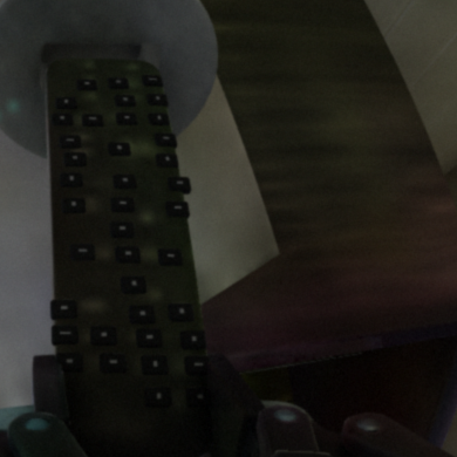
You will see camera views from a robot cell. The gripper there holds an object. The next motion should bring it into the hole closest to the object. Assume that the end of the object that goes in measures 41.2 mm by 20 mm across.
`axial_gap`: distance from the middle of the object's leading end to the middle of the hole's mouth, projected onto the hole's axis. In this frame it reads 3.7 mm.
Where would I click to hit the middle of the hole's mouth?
[100, 70]
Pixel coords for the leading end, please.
[100, 74]
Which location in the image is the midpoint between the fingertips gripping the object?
[126, 384]
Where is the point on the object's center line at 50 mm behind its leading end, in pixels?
[112, 179]
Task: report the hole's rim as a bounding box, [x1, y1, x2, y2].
[40, 41, 161, 97]
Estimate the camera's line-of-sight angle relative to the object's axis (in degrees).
43°
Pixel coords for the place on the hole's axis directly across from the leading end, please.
[101, 74]
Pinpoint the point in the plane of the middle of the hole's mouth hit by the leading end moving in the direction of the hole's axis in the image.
[98, 70]
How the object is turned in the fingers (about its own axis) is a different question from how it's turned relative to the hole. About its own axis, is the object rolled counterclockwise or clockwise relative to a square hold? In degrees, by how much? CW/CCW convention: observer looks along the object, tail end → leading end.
counterclockwise, 1°
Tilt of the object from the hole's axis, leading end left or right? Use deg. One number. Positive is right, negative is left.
8
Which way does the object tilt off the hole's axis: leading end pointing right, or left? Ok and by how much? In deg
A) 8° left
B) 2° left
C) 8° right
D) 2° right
C
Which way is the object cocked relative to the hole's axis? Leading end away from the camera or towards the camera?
towards
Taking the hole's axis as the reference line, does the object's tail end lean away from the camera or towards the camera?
away
